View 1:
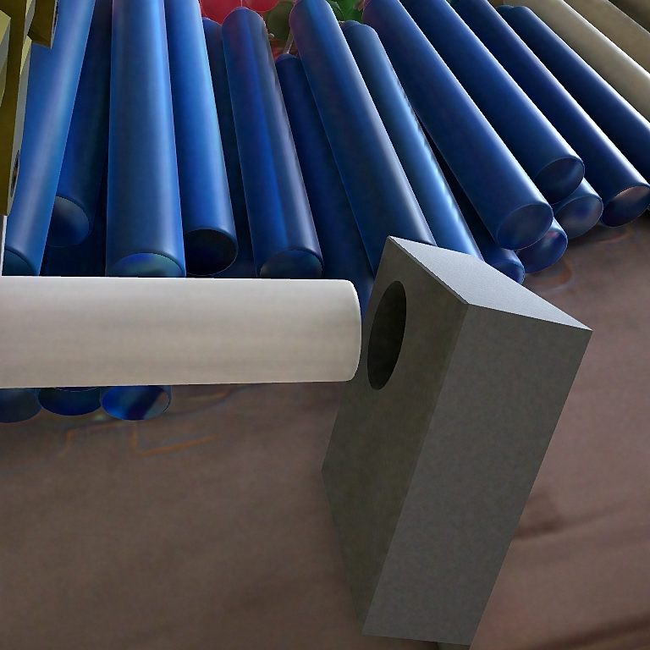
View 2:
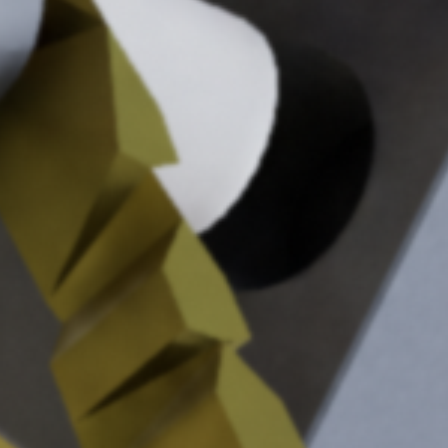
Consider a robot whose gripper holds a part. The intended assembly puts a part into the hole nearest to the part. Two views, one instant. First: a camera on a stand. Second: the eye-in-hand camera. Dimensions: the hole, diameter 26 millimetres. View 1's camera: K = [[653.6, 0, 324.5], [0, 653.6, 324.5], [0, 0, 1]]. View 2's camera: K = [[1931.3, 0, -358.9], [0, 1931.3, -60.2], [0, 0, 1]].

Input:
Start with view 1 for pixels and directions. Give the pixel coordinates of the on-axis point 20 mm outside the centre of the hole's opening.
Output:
(302, 318)
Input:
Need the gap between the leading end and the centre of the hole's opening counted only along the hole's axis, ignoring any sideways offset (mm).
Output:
8.5 mm
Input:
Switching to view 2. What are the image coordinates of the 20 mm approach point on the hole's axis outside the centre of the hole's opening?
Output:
(122, 93)
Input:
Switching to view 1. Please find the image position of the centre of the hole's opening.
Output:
(385, 335)
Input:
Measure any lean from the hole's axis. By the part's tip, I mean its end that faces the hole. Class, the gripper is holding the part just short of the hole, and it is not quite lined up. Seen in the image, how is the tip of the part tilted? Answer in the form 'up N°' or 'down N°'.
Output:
up 11.3°
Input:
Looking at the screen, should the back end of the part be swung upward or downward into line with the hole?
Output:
upward
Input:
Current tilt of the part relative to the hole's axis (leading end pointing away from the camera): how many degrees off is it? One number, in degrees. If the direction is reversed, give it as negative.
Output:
0.0
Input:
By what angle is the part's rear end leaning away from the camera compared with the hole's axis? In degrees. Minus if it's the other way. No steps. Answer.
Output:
0.0
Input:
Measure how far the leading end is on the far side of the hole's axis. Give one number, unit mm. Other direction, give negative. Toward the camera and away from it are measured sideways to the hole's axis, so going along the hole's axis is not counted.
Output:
0.3
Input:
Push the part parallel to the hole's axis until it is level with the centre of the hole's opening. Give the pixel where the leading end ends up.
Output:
(384, 337)
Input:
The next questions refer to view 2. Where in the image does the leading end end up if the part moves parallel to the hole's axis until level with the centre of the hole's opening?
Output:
(257, 161)
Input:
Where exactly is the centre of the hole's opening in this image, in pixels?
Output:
(260, 164)
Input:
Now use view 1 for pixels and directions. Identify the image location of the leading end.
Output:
(350, 330)
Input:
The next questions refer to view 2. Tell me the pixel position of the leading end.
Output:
(200, 131)
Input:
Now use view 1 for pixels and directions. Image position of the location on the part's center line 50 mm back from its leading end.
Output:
(125, 331)
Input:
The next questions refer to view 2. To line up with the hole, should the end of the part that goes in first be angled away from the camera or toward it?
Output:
away
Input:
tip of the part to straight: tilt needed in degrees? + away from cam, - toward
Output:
+10.7°
